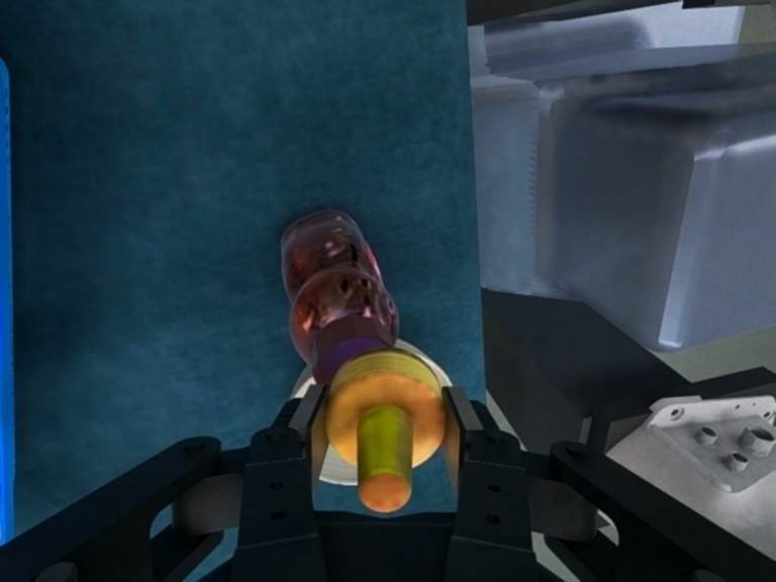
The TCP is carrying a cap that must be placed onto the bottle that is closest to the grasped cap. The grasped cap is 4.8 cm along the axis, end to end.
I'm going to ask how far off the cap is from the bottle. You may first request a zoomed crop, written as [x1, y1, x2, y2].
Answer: [230, 302, 510, 582]
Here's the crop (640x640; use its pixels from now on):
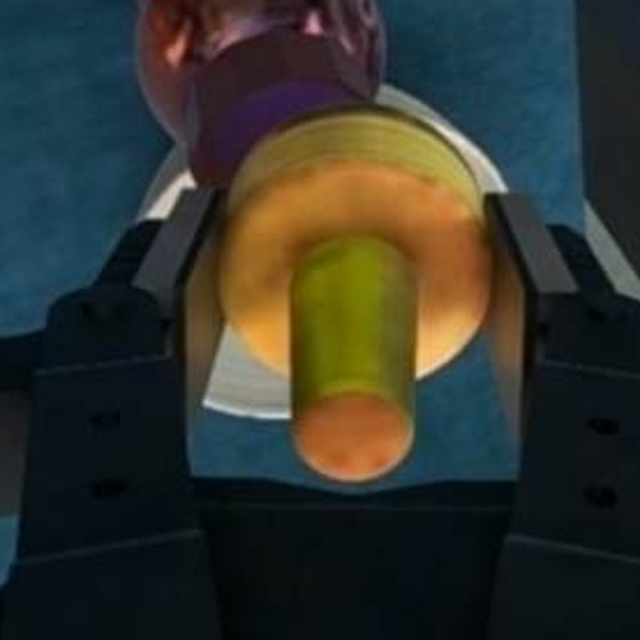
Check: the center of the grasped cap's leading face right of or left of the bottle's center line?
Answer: right
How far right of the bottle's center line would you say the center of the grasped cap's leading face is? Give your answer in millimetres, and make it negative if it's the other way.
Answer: +7.7
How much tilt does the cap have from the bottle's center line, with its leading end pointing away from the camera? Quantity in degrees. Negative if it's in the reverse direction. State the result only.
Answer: +11
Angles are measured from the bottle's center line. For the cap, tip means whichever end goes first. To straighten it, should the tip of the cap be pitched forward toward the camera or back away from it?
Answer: The tip should be pitched forward toward the camera.
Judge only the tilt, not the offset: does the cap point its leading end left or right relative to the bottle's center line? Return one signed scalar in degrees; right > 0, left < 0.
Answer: +11
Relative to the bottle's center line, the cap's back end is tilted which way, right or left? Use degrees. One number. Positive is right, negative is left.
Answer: -11
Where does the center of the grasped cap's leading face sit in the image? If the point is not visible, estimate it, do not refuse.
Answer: [355, 210]
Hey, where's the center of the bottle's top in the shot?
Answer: [291, 158]
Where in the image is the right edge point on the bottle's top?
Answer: [385, 128]
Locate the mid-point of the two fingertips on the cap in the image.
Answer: [354, 264]
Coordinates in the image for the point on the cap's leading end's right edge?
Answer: [476, 183]
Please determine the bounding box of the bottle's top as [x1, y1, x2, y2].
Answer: [192, 75, 387, 236]
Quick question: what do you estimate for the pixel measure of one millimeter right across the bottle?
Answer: 5.7
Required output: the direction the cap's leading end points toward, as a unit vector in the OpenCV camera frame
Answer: [0.00, -0.34, 0.94]
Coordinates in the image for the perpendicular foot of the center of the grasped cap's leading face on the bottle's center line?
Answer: [307, 217]
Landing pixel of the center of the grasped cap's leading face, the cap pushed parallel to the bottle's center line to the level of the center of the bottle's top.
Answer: [335, 152]
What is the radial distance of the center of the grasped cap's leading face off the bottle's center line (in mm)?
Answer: 7.9 mm
